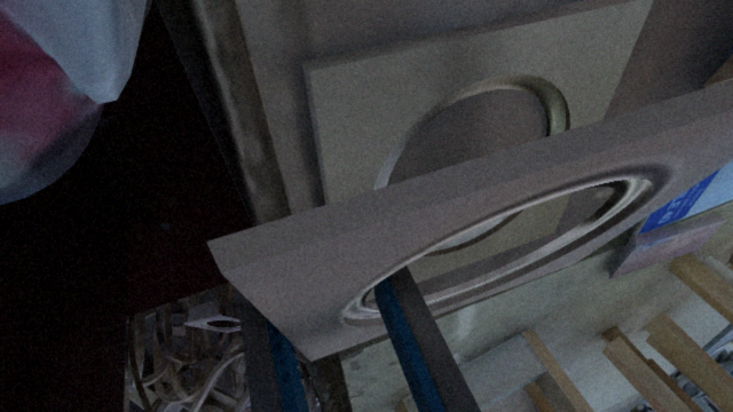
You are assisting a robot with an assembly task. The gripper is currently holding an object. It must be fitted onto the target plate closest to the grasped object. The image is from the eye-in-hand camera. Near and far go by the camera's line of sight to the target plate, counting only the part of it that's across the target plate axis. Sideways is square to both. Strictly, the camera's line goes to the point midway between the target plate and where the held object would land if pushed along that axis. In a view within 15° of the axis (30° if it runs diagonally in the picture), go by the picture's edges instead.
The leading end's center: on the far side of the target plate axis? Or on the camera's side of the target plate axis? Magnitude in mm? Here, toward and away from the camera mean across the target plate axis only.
camera's side, 28.7 mm
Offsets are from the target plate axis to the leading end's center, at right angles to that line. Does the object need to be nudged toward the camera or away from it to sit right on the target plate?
Away from it
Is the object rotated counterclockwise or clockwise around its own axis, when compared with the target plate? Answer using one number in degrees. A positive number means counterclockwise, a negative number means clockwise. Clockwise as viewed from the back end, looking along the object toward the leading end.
4
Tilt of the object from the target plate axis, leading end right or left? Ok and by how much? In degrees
right, 12°
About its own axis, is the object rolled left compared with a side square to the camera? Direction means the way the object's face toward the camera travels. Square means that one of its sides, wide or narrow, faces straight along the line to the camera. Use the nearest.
no
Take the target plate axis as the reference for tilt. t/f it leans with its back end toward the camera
false
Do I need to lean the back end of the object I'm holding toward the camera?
Yes.
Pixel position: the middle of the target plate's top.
x=473, y=179
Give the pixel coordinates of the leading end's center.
x=483, y=252
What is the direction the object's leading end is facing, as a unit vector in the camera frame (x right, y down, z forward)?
[-0.34, -0.85, 0.41]
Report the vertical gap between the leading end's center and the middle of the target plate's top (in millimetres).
44.7 mm
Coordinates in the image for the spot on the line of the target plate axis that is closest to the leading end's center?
x=543, y=257
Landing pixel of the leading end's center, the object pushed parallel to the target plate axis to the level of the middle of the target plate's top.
x=417, y=165
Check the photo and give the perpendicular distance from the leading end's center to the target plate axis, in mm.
31.6 mm
